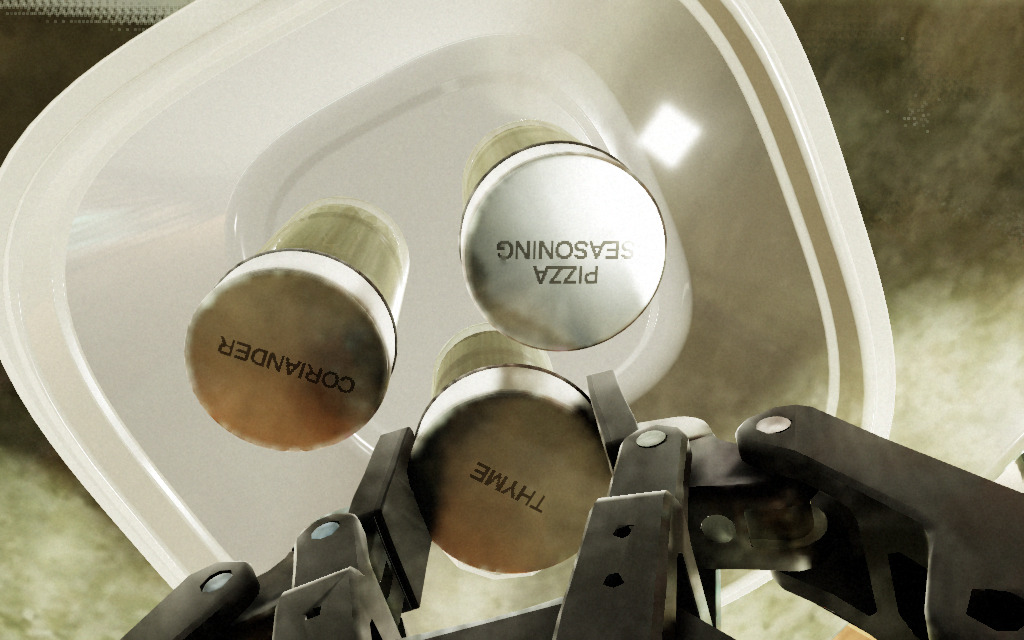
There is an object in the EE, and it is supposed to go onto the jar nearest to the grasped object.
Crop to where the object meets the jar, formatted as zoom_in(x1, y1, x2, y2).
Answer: zoom_in(120, 70, 690, 640)
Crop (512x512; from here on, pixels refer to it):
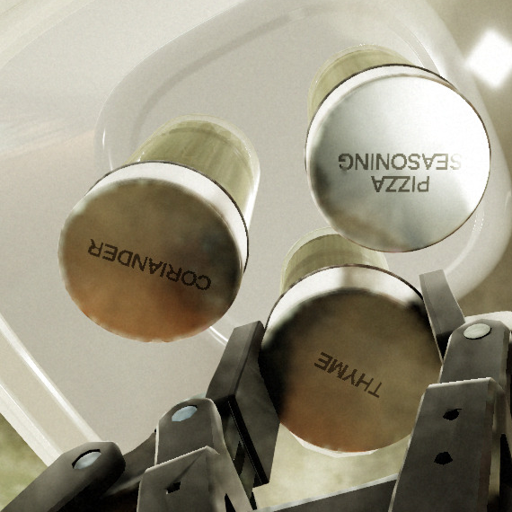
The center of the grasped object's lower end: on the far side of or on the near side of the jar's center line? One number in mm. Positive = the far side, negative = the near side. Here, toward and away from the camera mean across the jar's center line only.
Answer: -20.6
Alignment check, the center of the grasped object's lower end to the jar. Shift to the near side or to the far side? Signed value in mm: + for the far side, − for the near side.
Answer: 20.6
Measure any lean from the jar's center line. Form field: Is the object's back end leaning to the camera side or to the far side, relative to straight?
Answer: The back end leans 4° to the camera side.
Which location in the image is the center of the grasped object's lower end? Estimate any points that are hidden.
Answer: (351, 345)
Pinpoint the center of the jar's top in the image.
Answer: (347, 401)
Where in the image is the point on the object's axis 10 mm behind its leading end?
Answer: (350, 365)
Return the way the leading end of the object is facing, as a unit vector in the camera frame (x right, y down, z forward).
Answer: [0.02, -0.29, 0.96]
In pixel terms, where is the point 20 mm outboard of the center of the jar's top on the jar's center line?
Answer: (353, 451)
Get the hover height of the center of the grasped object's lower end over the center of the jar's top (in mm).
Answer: 5.3
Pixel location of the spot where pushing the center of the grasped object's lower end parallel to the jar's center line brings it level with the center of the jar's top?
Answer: (350, 334)
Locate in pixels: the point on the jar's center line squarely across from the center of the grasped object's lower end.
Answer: (349, 414)
